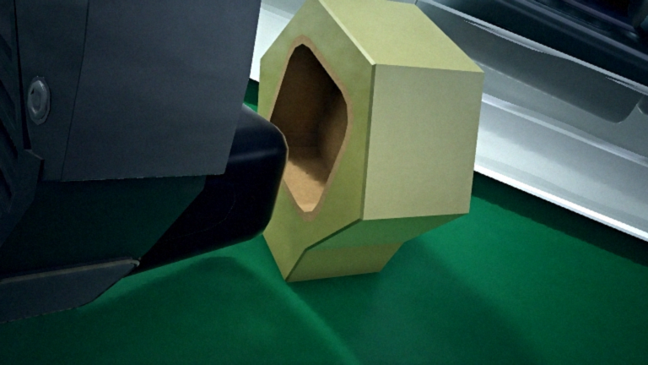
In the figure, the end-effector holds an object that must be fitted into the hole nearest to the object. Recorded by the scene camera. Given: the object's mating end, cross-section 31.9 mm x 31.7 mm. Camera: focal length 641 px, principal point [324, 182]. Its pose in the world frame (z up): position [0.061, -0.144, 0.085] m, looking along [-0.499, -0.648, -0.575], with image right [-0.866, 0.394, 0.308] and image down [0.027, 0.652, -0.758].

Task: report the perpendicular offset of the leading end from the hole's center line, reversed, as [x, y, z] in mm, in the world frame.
[0.0, -1.8, 9.6]
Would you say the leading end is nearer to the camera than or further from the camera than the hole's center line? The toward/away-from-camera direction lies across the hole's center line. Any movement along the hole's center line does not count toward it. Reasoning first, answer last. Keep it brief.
Leading end at [248, 161], hole at [303, 128]
Gap along the axis ≈ 13.5 mm
Pushed straight in, it lands at [295, 161]
Its miss has a component of 7.8 px further from the camera
Scale that way ≈ 1.77 px/mm
Offset = 7.8 / 1.77 = 4.4 mm
So: Further
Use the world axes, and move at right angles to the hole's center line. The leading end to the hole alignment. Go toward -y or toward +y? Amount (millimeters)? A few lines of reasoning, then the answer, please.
Move toward the bottom of the picture ≈ -8.7 mm, along [0.00, 0.61, -0.79]
Move further from the camera ≈ -4.4 mm, along [0.00, -0.79, -0.61]
y: -8.7 × 0.61 + -4.4 × -0.79 = -1.8 mm
So: -y, 1.8 mm
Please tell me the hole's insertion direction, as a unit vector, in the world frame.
[-1.00, 0.00, 0.00]
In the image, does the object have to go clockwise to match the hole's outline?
Yes.
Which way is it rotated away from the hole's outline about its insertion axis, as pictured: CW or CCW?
CCW
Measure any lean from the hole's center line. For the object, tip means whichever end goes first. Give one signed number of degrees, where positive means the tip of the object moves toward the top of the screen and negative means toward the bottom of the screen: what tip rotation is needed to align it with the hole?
-7
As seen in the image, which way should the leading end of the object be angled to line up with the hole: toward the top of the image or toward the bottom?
bottom
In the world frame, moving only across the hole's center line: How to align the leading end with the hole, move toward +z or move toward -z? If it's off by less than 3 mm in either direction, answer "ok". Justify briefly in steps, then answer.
Move toward the bottom of the picture ≈ -8.7 mm, along [0.00, 0.61, -0.79]
Move further from the camera ≈ -4.4 mm, along [0.00, -0.79, -0.61]
z: -8.7 × -0.79 + -4.4 × -0.61 = 9.6 mm
So: +z
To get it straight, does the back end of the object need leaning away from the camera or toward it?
Away from the camera
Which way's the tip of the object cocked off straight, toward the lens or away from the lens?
Away
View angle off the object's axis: 51°
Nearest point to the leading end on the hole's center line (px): [255, 127]
